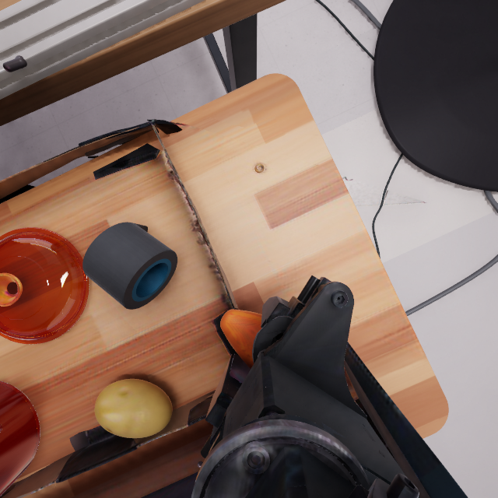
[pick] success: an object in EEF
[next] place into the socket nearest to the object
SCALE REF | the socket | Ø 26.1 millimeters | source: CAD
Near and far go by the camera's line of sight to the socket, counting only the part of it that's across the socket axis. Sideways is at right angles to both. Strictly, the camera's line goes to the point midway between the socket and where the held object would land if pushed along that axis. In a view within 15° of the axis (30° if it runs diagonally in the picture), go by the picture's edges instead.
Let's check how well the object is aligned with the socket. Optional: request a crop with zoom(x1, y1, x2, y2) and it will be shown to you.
zoom(80, 180, 270, 370)
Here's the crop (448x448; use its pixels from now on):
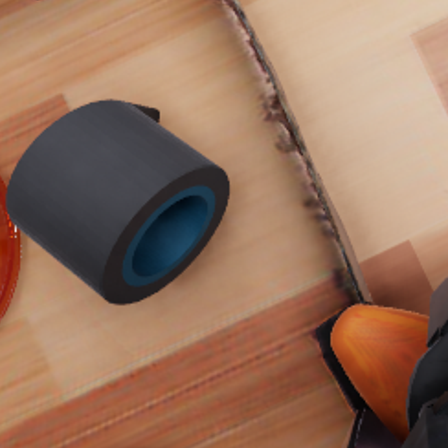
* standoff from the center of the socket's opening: 49.9 mm
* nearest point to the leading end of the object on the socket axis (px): [318, 347]
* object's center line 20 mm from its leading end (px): [403, 364]
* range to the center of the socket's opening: 18.2 cm
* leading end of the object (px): [337, 319]
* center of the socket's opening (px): [171, 236]
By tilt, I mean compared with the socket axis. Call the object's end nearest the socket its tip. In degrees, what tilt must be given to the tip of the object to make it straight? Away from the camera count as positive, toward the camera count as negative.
+13°
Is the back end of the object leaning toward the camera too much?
No
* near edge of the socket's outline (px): [152, 222]
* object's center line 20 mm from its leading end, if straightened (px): [402, 368]
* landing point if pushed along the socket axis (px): [190, 211]
